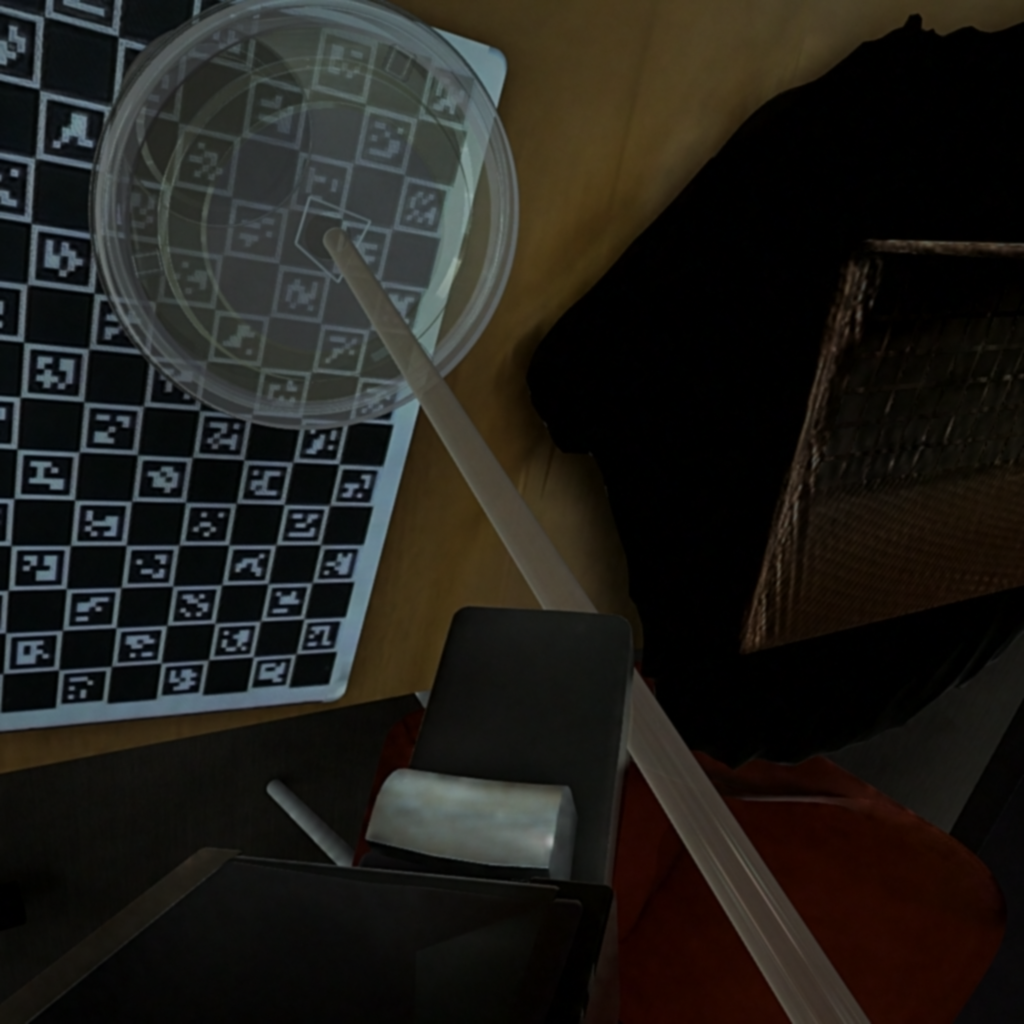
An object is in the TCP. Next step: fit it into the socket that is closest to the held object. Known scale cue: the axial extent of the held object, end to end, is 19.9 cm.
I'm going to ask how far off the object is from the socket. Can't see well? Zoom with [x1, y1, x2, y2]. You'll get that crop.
[290, 170, 420, 300]
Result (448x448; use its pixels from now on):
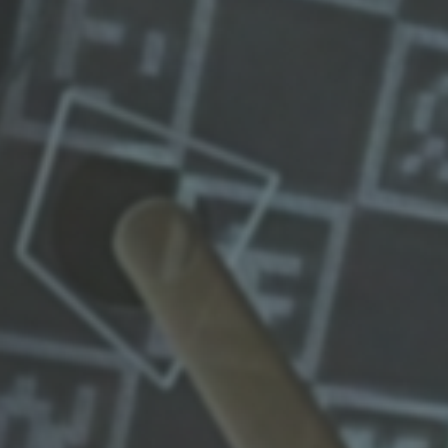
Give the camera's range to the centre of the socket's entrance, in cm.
22.9 cm
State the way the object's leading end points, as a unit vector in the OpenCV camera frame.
[-0.37, -0.58, 0.72]
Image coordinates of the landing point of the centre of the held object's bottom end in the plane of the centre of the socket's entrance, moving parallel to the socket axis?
[155, 238]
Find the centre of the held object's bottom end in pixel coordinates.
[158, 241]
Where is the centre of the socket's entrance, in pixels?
[155, 240]
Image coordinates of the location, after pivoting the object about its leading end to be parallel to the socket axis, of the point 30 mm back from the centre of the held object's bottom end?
[304, 376]
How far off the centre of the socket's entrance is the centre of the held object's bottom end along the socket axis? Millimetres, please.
0.7 mm
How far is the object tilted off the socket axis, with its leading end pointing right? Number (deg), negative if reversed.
4.0
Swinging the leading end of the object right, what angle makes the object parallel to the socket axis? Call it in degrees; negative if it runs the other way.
-4.0
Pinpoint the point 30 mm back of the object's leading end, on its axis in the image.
[274, 424]
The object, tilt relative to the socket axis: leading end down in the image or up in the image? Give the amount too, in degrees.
Up, 5.2°
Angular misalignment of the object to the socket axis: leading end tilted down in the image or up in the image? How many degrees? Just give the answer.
Up, 5.2°
